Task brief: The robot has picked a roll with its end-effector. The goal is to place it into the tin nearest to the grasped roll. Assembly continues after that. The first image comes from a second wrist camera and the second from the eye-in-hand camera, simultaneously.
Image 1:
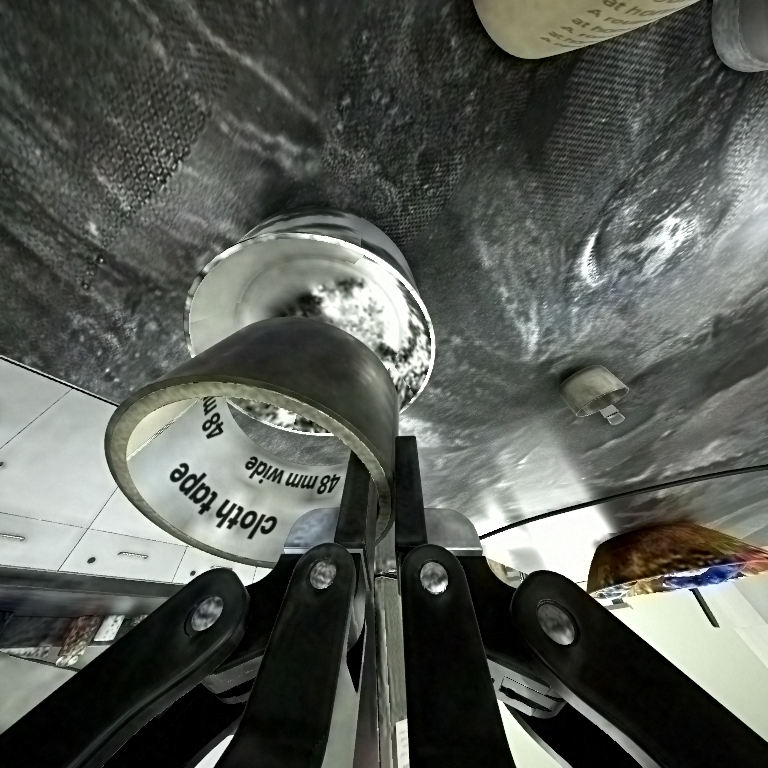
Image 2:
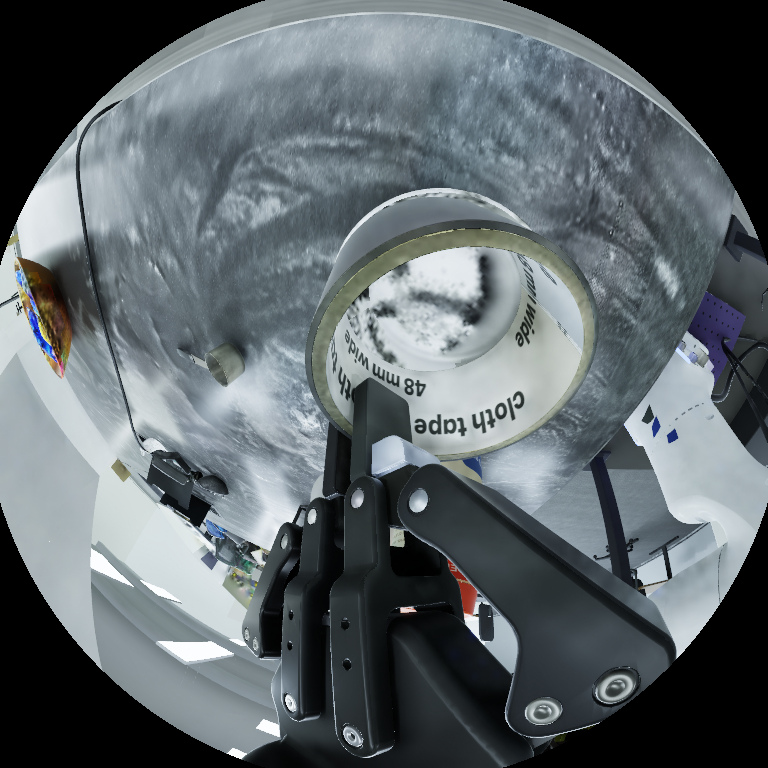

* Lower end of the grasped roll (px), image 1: [306, 408]
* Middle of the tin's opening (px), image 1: [318, 365]
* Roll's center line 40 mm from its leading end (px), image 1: [270, 476]
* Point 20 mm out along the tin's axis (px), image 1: [313, 392]
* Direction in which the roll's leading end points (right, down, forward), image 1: [0.05, -0.49, 0.87]
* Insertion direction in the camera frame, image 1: [-0.07, -0.67, 0.74]
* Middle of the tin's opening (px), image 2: [442, 309]
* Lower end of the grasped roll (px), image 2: [436, 301]
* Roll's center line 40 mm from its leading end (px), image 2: [458, 361]
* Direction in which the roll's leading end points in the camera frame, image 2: [-0.01, -0.68, 0.73]
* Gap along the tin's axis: 19.5 mm
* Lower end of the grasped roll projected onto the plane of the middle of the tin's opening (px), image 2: [438, 287]
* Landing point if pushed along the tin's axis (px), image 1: [312, 381]
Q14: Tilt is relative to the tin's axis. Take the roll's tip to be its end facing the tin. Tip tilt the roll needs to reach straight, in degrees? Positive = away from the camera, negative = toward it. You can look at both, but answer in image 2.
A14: +5°
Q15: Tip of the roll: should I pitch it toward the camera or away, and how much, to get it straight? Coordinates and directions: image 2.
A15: Away, 5°
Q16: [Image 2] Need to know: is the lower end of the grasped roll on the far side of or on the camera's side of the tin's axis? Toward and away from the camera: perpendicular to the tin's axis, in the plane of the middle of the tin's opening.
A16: Camera's side
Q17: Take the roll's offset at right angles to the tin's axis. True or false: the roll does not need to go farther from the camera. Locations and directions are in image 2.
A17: False
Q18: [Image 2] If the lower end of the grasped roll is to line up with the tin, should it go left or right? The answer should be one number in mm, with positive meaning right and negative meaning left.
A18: 3.4
